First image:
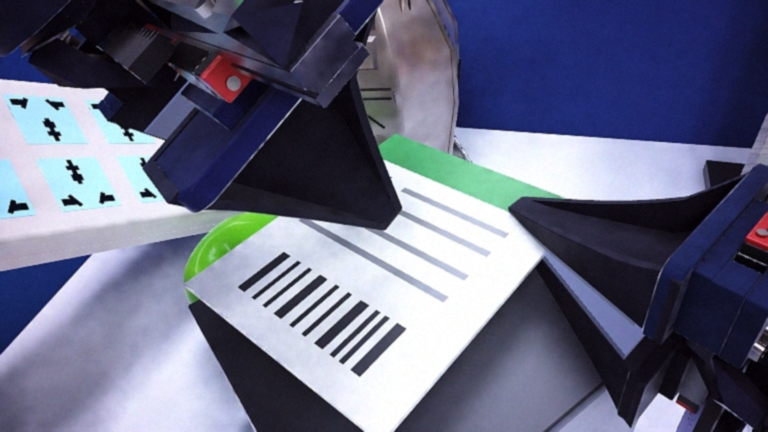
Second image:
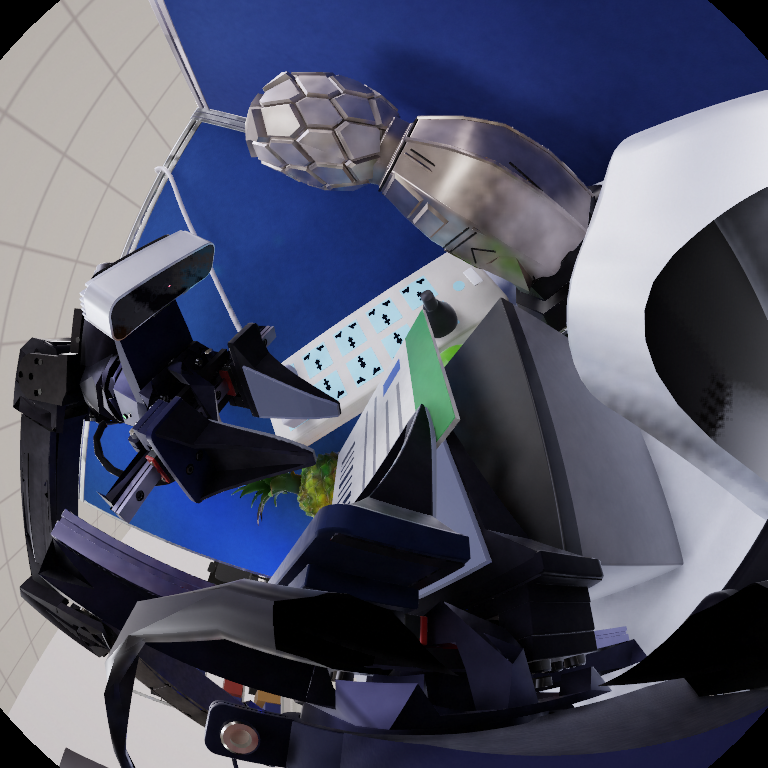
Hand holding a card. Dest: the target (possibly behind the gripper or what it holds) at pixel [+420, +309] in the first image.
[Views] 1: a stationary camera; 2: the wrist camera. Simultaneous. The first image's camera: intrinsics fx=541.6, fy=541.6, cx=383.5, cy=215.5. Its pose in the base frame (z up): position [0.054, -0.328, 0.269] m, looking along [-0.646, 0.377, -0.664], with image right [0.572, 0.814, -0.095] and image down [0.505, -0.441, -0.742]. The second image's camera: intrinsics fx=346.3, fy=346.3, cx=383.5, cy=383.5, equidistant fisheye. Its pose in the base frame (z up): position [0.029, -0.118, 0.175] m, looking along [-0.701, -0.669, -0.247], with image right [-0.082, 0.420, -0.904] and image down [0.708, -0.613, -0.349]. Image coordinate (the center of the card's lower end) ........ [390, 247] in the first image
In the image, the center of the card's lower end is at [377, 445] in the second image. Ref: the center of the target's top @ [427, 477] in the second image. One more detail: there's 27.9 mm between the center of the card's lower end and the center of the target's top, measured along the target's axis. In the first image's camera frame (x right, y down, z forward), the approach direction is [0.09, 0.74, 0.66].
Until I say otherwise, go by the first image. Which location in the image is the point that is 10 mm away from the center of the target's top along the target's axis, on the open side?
[418, 293]
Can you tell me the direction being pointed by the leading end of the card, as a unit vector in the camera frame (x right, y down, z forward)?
[0.09, 0.76, 0.65]
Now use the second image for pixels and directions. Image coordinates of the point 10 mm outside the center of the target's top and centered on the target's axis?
[410, 472]
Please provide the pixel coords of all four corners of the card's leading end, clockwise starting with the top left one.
[425, 310], [461, 419], [327, 578], [341, 455]
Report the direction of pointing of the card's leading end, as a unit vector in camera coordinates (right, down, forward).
[0.90, 0.37, 0.24]
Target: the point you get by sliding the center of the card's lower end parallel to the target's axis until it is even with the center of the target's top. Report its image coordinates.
[425, 460]
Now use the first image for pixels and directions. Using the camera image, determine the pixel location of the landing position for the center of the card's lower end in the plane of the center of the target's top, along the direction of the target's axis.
[396, 295]
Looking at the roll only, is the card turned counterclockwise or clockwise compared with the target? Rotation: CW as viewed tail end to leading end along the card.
Counterclockwise
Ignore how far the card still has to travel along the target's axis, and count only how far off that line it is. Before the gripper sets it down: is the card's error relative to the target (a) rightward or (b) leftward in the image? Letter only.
b
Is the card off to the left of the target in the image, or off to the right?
It's off to the left.
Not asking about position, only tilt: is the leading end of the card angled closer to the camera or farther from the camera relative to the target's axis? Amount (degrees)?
1° closer
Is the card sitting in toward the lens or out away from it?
out
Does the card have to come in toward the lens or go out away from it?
in
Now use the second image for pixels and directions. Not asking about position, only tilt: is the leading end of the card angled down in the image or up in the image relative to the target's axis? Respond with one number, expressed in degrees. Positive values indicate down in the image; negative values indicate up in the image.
1
